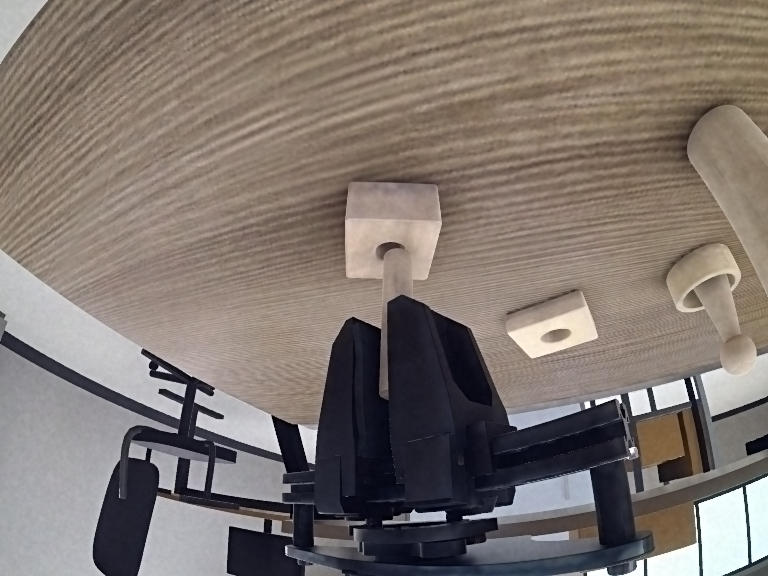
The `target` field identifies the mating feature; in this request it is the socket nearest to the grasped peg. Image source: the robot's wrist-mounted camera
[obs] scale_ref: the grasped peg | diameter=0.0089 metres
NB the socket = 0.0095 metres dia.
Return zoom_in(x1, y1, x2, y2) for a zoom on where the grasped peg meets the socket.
zoom_in(340, 210, 440, 310)
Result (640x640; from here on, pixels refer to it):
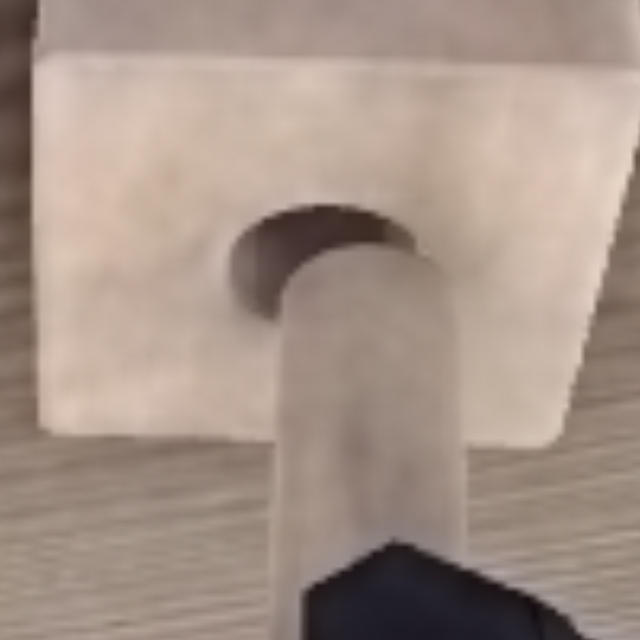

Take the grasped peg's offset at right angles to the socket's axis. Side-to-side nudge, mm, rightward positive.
-2 mm

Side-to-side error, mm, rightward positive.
2 mm

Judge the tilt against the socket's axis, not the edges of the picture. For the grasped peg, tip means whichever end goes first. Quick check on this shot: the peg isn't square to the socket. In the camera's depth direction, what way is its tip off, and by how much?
Away from the camera, 4.4°

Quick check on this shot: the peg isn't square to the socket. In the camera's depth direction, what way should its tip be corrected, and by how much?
Toward the camera, 4.4°

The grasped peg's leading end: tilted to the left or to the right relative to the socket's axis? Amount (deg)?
right, 0.8°
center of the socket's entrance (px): (326,274)
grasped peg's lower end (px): (369,297)
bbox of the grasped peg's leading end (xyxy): [279, 235, 459, 356]
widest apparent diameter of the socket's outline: 194 px
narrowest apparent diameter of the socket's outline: 121 px
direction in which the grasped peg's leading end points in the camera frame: [0.03, -0.79, 0.61]
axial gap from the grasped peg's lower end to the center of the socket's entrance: 2 mm
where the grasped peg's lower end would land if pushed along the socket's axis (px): (369,272)
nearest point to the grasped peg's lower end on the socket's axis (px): (326,299)
